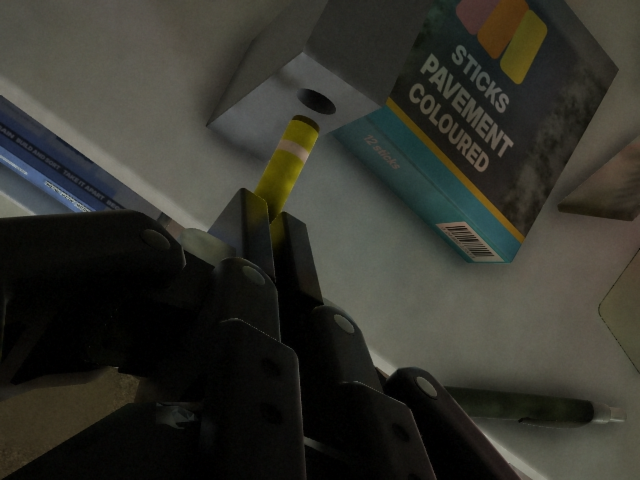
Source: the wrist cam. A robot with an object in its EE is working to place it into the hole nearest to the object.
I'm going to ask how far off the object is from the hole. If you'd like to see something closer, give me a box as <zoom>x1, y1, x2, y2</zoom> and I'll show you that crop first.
<zoom>210, 30, 390, 210</zoom>
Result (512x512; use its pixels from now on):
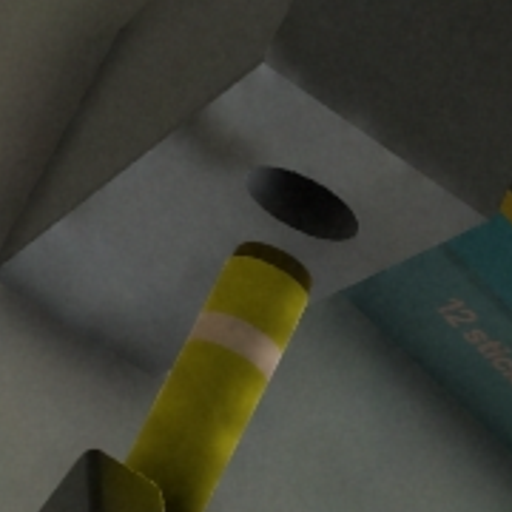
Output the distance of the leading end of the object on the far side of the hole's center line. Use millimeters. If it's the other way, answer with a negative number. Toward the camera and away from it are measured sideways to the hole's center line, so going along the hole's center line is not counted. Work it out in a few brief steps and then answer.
Leading end at (276, 263), hole at (301, 204)
Gap along the axis ≈ 6.8 mm
Pushed straight in, it lands at (308, 198)
Its miss has a component of 8.3 px to the near side
Scale that way ≈ 4.71 px/mm
Offset = 8.3 / 4.71 = 1.8 mm
Final answer: -1.8
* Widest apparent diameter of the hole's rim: 125 px
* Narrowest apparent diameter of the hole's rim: 52 px
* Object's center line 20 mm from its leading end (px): (178, 459)
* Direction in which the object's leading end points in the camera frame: [0.41, -0.88, 0.25]
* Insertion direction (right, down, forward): [0.41, -0.88, 0.25]
